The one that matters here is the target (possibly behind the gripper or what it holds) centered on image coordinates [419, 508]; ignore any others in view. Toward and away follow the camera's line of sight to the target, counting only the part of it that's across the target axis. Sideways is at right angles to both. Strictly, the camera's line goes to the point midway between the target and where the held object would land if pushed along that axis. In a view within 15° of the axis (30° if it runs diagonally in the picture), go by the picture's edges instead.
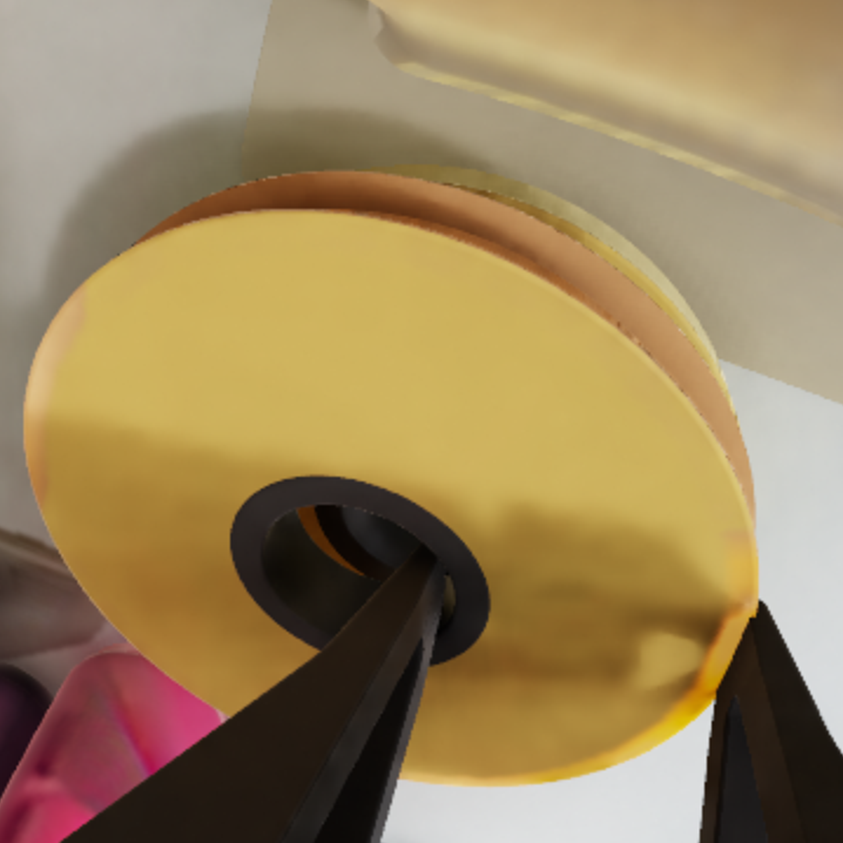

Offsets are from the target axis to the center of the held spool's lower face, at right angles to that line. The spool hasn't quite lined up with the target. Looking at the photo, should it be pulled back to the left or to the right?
It should be pulled back to the right.
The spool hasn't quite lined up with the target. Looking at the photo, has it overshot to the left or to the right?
It has overshot to the left.
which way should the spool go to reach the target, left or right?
right
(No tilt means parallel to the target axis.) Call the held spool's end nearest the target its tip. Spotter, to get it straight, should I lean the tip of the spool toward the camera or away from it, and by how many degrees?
Away from the camera, 8°
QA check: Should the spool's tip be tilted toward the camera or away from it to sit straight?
The tip should be tilted 8° away from the camera.
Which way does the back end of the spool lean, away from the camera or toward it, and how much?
Away from the camera, 8 degrees.
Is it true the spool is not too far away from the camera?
Yes
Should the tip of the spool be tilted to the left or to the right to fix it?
The tip should be tilted to the left.
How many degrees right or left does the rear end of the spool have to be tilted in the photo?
2° right.
